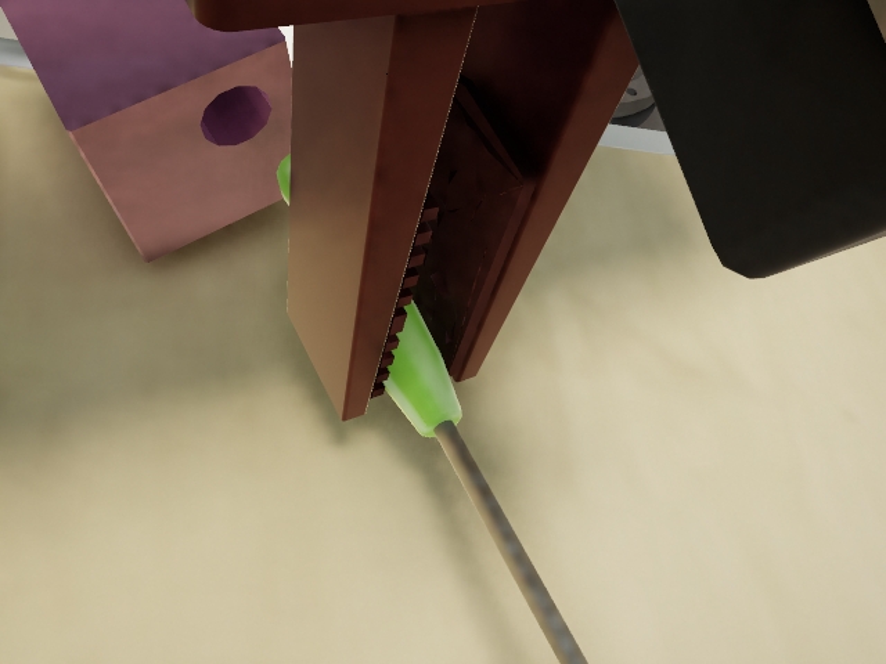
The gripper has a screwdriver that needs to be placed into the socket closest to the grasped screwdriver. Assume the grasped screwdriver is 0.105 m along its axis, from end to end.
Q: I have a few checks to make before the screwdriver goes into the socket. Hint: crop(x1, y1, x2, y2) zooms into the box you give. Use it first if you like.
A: crop(130, 20, 360, 250)
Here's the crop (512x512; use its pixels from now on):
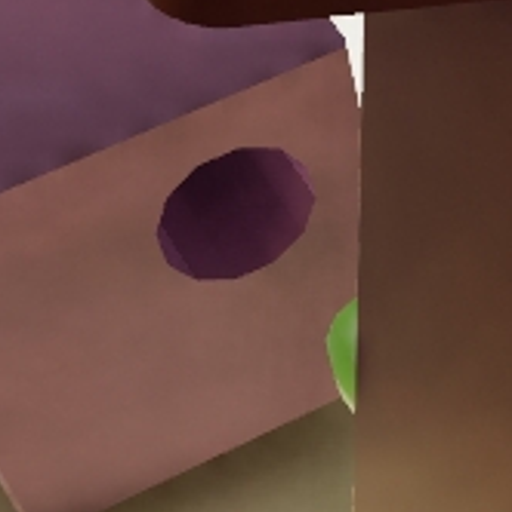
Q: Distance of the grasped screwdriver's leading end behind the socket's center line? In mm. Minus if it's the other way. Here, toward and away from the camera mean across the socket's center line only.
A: 10.6
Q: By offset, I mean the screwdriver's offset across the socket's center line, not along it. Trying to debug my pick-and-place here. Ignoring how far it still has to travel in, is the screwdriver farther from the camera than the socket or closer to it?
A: Farther
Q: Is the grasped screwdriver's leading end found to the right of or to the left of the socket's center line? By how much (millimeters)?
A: Right, 4.2 mm
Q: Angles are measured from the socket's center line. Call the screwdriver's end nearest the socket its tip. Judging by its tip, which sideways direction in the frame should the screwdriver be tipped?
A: Left
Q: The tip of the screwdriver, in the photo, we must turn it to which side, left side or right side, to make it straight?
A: left
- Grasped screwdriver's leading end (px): (377, 325)
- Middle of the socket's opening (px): (237, 216)
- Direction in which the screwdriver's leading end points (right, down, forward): [-0.45, -0.77, 0.45]
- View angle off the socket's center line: 47°
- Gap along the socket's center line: 7.4 mm
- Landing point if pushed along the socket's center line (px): (335, 264)
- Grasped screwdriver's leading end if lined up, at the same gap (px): (280, 280)
